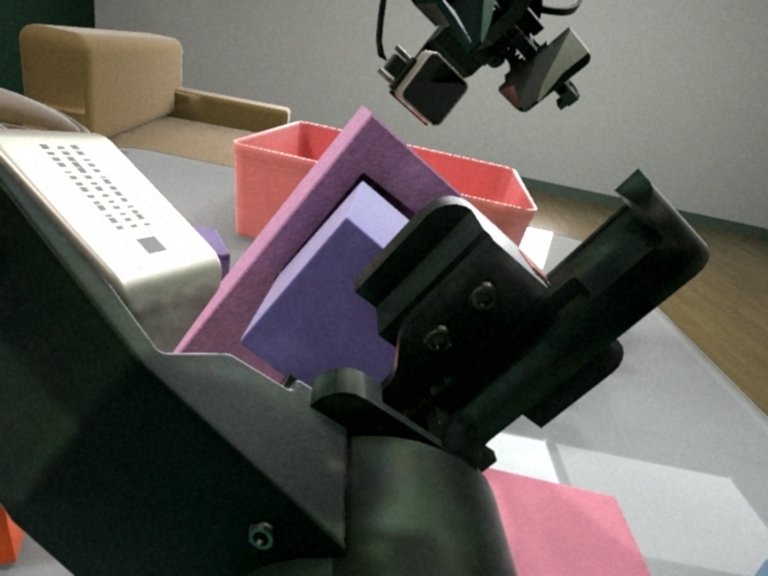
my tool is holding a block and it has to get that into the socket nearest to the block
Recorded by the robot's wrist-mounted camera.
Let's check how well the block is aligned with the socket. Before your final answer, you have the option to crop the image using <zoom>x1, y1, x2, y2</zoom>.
<zoom>180, 50, 530, 400</zoom>
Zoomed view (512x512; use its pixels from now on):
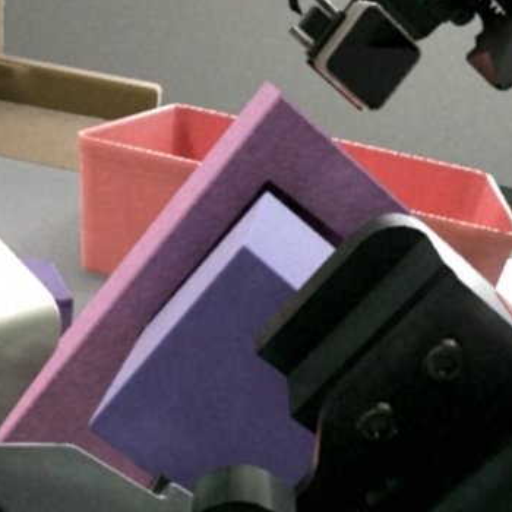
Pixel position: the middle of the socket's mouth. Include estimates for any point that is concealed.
(281, 315)
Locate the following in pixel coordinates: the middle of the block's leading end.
(279, 326)
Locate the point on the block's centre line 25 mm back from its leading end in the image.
(272, 359)
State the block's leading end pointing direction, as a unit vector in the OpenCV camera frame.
[0.06, -0.38, 0.92]
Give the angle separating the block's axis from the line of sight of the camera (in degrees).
21
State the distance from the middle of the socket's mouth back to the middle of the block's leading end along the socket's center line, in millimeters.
12
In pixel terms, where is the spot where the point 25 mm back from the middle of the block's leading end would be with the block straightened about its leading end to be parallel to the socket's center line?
(295, 364)
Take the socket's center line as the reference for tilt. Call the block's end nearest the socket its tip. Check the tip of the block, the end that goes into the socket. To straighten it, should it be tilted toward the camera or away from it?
Toward the camera
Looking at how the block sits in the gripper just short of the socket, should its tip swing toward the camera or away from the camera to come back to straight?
Its tip should swing 9° toward the camera.
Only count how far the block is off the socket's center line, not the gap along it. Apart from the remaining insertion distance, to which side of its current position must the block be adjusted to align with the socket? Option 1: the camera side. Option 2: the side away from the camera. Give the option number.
2
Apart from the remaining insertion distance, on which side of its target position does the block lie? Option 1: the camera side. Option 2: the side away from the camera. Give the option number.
1
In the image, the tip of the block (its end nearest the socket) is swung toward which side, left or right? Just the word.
right
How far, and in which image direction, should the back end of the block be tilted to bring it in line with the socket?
12° to the right
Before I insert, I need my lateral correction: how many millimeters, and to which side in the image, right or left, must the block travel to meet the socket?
2 mm, right
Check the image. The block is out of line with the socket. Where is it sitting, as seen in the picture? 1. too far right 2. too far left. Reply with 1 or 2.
2
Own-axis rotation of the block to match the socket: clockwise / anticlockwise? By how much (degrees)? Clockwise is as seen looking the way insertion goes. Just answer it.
0°
